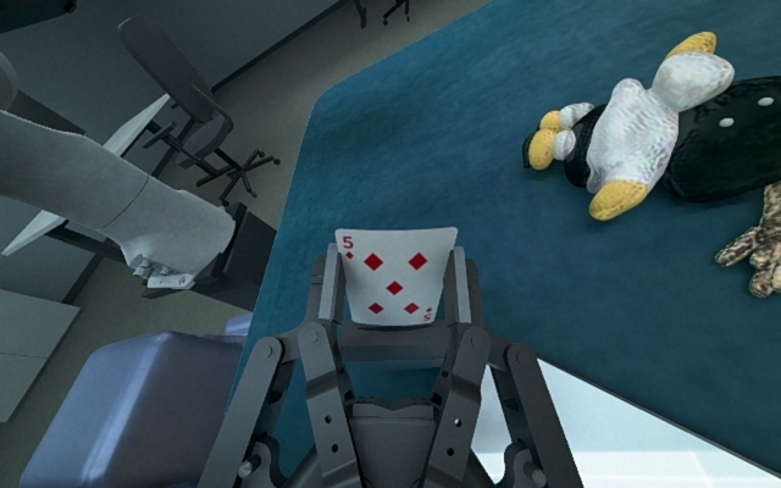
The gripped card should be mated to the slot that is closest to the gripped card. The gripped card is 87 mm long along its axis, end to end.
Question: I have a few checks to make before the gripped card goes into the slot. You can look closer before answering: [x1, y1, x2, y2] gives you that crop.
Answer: [330, 160, 530, 360]
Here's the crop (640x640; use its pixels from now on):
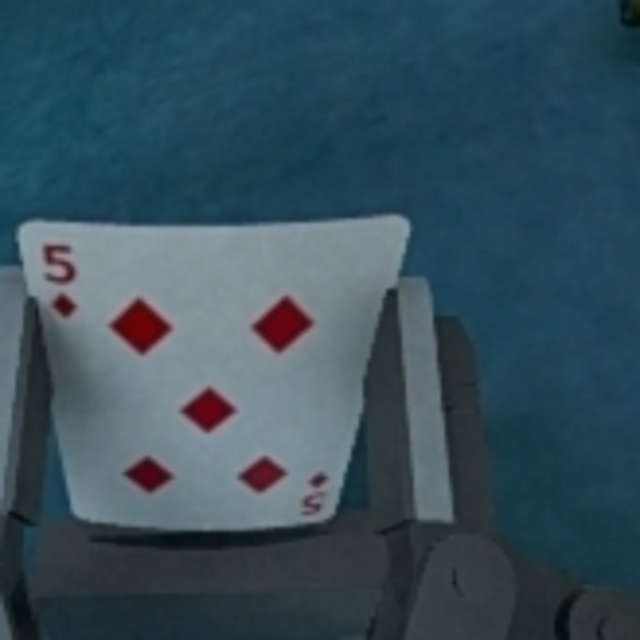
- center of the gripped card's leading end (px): (203, 524)
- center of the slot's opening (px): (211, 541)
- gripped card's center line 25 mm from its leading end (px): (206, 461)
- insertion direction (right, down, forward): [0.06, 0.69, 0.72]
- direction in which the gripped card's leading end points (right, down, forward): [-0.01, 0.70, 0.71]
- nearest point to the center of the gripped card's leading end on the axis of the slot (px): (208, 514)
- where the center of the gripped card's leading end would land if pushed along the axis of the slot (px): (206, 550)

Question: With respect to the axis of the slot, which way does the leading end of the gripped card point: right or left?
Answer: left

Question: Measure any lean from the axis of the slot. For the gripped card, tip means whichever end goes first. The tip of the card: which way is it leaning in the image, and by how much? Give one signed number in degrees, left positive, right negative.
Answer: 4.2°

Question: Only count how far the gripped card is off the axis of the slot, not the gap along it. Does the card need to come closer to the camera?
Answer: No.

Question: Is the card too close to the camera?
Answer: Yes.
